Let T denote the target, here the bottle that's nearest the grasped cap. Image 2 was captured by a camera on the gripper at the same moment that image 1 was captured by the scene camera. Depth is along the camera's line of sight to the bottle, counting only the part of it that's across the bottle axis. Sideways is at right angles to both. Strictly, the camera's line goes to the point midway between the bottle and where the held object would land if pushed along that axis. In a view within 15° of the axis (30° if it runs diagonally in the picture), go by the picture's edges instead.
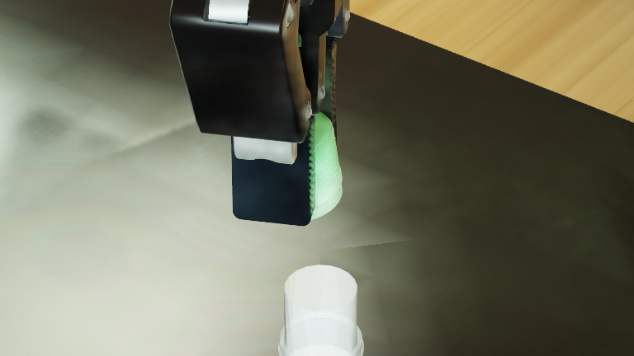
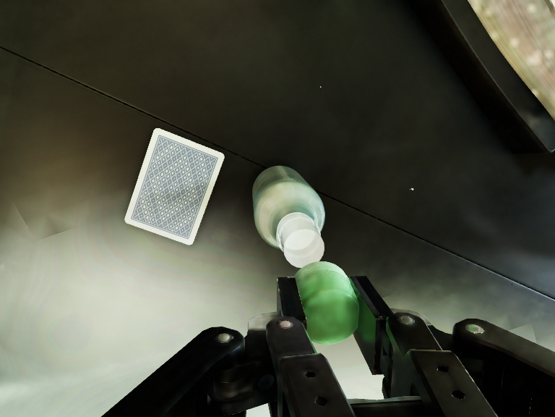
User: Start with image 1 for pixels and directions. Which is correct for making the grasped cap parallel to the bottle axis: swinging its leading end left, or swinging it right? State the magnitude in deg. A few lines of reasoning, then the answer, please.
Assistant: Leading end at (297, 196)
10 mm back along its center line: (292, 167)
If it were straight, that would be at (297, 167)
The difference has a component of 4.5 px left
At about 3.65 px/mm, that's 4.5 / 3.65 = 1.2 mm
Its tail end leans asin(1.2 / 10) = 7° that way, so its leading end points right
Answer: Left, 7 degrees
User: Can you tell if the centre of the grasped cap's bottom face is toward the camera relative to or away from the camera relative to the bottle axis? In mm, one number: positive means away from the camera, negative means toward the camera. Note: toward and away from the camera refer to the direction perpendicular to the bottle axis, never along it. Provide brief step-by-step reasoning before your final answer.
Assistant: Image 1: leading end at (297, 196), bottle at (320, 287)
Image 2: leading end at (319, 287), bottle at (304, 248)
Let g be the gap along the axis, d the offset away from image 1's camera, and s the offset to the right in image 1
s ≈ -6.4 mm
In image 1 it looks 25.1 mm out along the axis: 0.77 g + 0.64 d = 25.1
In image 2 it looks -0.5 mm across the axis (right is positive): -0.98 d + 0.21 s = -0.5
Solving: g = 33.3 mm, d = -0.9 mm
Answer: -0.9
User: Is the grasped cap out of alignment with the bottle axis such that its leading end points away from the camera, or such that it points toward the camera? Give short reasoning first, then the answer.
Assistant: Leading end at (297, 196)
10 mm back along its center line: (292, 167)
If it were straight, that would be at (297, 167)
The difference has a component of 0.6 px away from the camera
At about 2.18 px/mm, that's 0.6 / 2.18 = 0.3 mm
Its tail end leans asin(0.3 / 10) = 2° that way, so its leading end points toward the camera
Answer: Toward
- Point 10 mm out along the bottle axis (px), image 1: (320, 260)
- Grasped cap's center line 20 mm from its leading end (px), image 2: (328, 314)
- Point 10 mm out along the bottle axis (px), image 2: (306, 255)
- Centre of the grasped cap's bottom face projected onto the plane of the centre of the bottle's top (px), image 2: (307, 260)
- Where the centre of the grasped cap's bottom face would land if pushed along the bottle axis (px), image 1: (298, 289)
